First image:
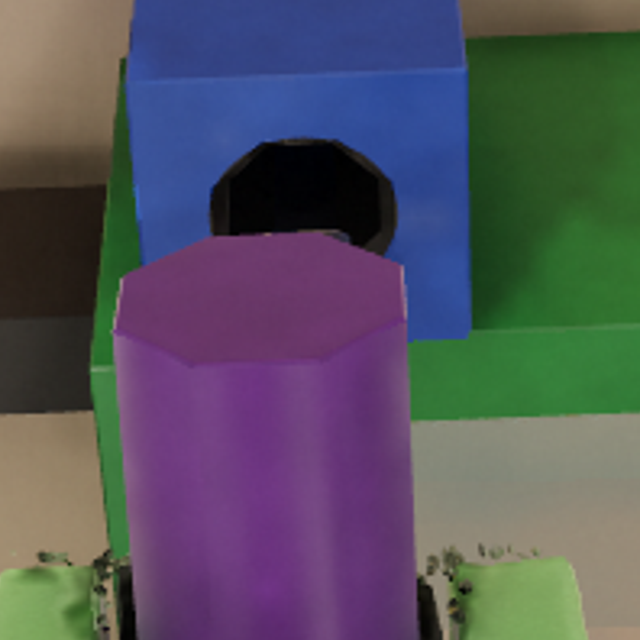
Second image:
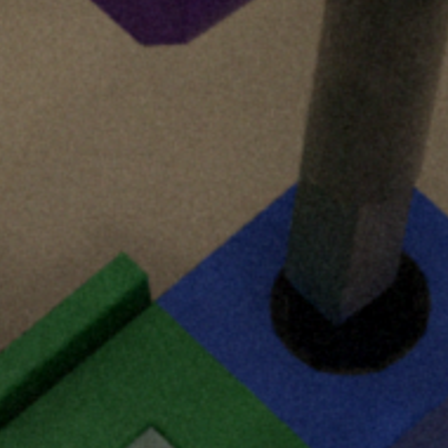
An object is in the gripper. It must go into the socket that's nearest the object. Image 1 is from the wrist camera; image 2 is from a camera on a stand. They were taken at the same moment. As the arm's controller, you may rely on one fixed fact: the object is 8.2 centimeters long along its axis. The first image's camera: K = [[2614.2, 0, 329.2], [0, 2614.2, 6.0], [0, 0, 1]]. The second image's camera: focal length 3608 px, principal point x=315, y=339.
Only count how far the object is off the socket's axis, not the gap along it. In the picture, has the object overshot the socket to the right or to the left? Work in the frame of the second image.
It has overshot to the left.
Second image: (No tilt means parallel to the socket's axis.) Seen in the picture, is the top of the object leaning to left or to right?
right
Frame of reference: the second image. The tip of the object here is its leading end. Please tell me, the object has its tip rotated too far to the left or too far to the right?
Too far to the left.
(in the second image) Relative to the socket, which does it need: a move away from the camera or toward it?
away
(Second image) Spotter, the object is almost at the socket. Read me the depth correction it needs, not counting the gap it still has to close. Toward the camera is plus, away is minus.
-1 mm
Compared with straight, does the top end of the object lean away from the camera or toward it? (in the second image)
away
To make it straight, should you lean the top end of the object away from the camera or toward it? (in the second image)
toward
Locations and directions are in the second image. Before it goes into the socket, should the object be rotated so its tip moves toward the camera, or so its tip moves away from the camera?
It should be rotated so its tip moves away from the camera.
